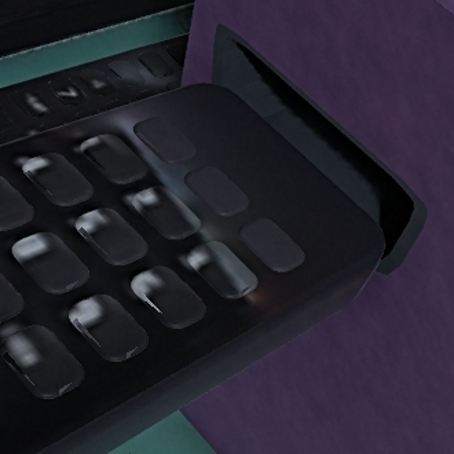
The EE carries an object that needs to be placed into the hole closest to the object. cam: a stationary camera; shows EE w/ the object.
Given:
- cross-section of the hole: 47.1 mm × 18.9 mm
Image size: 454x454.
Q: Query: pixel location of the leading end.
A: (294, 187)
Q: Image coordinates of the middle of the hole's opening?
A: (306, 152)
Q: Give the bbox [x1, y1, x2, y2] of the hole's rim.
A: [220, 39, 413, 261]
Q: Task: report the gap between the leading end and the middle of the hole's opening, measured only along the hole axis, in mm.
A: 2.4 mm
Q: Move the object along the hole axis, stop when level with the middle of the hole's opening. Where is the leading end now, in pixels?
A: (305, 182)
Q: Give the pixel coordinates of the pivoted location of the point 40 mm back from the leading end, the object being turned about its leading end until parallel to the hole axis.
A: (74, 295)
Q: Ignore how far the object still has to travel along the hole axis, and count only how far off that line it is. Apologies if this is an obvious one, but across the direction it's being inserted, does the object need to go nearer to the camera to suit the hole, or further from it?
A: nearer
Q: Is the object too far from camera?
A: Yes
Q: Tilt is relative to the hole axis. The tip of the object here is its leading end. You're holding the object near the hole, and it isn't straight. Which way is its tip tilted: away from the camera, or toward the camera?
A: away
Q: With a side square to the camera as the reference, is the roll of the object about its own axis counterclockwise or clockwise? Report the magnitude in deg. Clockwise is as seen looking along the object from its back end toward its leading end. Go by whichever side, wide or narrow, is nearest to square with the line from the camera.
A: Counterclockwise, 33°
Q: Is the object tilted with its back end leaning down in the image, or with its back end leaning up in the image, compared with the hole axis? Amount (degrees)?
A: Up, 1°
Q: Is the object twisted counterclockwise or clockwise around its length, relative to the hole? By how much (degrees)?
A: Clockwise, 1°
